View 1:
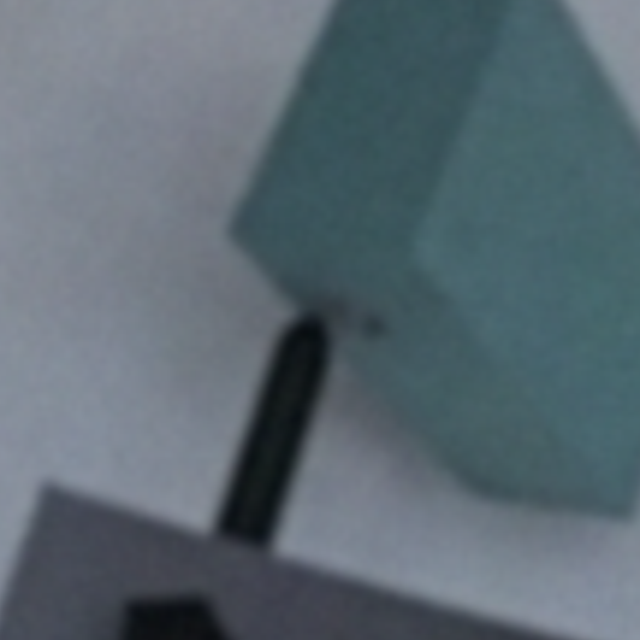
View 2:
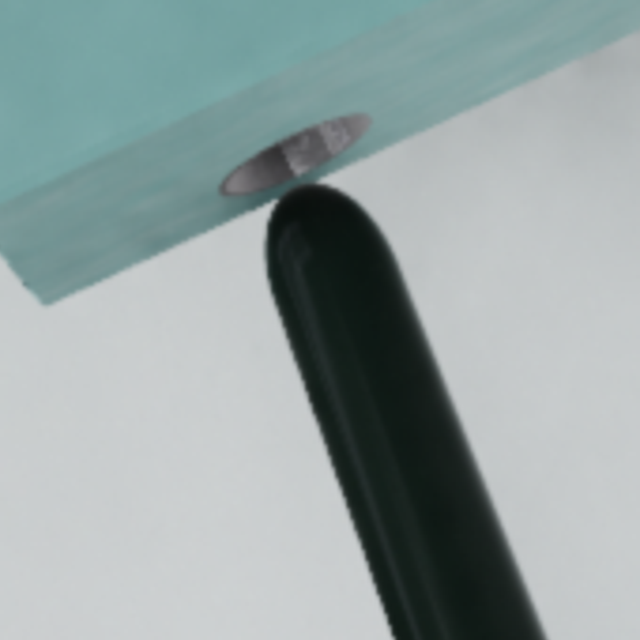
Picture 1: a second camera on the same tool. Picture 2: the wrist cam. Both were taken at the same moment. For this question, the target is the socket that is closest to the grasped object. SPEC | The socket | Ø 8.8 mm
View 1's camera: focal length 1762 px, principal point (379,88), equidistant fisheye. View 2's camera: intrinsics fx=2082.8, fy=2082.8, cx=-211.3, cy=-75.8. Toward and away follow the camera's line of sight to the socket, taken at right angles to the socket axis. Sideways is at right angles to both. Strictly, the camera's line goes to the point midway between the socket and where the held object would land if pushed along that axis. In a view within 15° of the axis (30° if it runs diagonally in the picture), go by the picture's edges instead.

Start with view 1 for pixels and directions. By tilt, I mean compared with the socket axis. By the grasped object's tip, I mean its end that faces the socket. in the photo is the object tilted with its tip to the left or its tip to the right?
left
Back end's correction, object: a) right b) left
b
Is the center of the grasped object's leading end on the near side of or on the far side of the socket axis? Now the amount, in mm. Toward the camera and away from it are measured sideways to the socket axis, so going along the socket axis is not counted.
2.9 mm to the far side
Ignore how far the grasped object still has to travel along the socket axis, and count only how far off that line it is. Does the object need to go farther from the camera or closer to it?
Closer to the camera, by 2.9 mm.
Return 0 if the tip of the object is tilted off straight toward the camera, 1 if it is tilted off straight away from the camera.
1
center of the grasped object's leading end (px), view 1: (313,317)
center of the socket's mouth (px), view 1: (350,318)
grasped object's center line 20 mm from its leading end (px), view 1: (269,452)
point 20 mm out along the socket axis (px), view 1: (289,464)
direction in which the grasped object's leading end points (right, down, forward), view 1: [0.23, -0.71, 0.67]
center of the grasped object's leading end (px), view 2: (300,187)
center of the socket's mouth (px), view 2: (295,156)
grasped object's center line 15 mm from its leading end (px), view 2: (387,419)
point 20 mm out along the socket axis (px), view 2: (467,478)
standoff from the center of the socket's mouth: 0.6 mm
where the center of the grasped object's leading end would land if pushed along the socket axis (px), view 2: (295,178)
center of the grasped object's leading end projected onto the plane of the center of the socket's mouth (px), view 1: (315,313)
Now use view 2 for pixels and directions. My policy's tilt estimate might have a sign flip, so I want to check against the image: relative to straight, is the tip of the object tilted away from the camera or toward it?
The tip is tilted away from the camera.
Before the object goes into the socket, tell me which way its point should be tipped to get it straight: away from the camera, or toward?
Toward
